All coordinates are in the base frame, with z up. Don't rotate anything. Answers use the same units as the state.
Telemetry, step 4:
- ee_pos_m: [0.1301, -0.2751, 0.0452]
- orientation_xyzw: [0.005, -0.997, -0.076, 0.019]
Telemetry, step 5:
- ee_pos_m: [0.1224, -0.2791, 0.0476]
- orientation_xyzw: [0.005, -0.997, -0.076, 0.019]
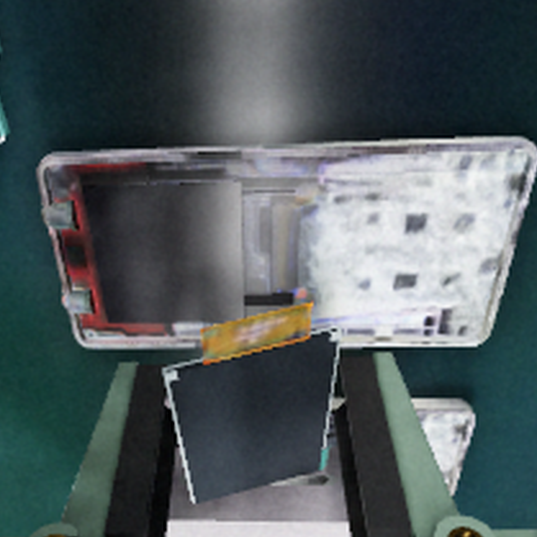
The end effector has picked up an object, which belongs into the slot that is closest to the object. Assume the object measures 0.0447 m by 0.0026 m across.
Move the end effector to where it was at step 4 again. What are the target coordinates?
[0.1301, -0.2751, 0.0452]
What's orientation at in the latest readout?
[0.005, -0.997, -0.076, 0.019]
